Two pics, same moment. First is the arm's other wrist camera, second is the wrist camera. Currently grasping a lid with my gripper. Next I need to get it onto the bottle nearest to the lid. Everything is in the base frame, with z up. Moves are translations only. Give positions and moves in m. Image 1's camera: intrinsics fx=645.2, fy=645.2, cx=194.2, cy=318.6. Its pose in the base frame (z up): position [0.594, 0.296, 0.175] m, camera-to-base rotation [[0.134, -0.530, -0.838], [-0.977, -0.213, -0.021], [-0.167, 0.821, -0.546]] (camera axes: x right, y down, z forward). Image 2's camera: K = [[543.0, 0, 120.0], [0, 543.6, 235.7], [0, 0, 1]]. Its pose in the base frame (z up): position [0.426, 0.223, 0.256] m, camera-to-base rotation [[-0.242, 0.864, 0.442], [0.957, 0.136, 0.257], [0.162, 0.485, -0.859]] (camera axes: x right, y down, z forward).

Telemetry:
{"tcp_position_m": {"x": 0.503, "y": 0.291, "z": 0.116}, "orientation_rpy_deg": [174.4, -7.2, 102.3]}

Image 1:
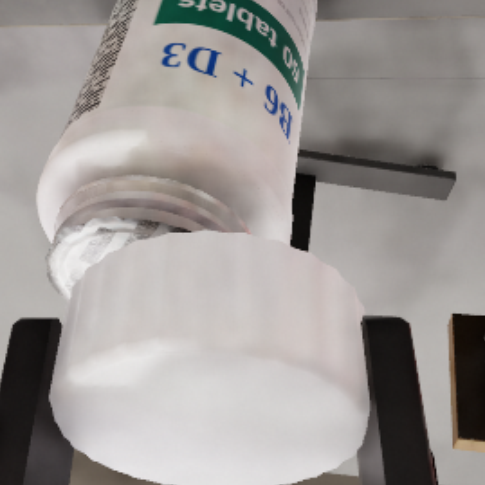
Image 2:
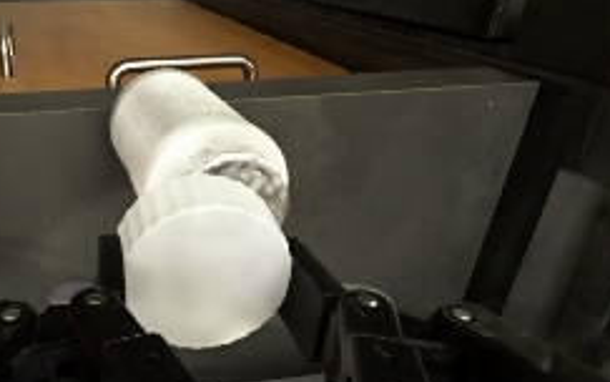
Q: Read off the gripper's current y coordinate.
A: 0.291 m
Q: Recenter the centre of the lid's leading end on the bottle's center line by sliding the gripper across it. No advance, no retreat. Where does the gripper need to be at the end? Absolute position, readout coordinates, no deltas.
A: {"x": 0.494, "y": 0.305, "z": 0.116}
